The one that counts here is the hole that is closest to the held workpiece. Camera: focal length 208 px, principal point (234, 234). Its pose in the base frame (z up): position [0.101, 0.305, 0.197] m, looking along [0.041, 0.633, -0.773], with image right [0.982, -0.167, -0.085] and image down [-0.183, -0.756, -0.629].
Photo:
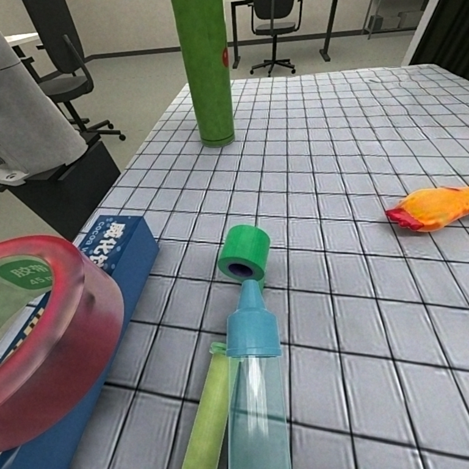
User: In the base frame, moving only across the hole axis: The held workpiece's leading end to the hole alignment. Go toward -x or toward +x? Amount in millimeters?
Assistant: -x, 9.0 mm
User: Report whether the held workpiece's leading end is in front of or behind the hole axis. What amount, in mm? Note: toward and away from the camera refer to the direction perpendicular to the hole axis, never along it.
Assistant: In front, 5.4 mm
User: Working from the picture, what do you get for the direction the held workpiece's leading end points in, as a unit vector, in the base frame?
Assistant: [0.17, 0.98, 0.11]
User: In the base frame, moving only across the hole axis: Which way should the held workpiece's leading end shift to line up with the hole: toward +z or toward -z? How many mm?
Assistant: -z, 3.9 mm
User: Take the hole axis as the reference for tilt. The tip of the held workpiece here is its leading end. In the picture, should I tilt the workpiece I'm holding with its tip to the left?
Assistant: No
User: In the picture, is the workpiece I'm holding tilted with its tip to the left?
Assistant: Yes
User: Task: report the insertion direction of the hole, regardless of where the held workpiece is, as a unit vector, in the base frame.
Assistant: [0.41, 0.91, 0.00]
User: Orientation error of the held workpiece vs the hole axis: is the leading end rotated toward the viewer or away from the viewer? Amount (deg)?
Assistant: Toward, 4.0°
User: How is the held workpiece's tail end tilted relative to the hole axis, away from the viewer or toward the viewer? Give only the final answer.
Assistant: Away
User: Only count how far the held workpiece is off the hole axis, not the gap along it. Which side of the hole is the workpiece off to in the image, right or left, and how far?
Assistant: Right, 9.1 mm
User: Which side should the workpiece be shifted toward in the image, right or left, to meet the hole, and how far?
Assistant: Left, 9.1 mm
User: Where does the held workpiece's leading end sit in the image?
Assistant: (249, 281)
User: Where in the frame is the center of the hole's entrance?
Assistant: (240, 270)
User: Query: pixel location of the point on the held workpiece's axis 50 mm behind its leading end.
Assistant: (254, 361)
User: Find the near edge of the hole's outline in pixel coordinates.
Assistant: (241, 264)
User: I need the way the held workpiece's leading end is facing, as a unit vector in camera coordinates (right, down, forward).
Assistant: [-0.01, -0.84, 0.54]
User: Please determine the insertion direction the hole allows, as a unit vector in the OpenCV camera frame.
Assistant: [0.25, -0.77, 0.60]
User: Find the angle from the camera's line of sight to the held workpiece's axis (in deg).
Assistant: 69.9°
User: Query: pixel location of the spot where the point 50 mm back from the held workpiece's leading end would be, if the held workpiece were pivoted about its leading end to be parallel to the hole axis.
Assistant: (233, 357)
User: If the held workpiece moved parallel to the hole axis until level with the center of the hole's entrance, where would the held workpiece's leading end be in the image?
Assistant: (252, 270)
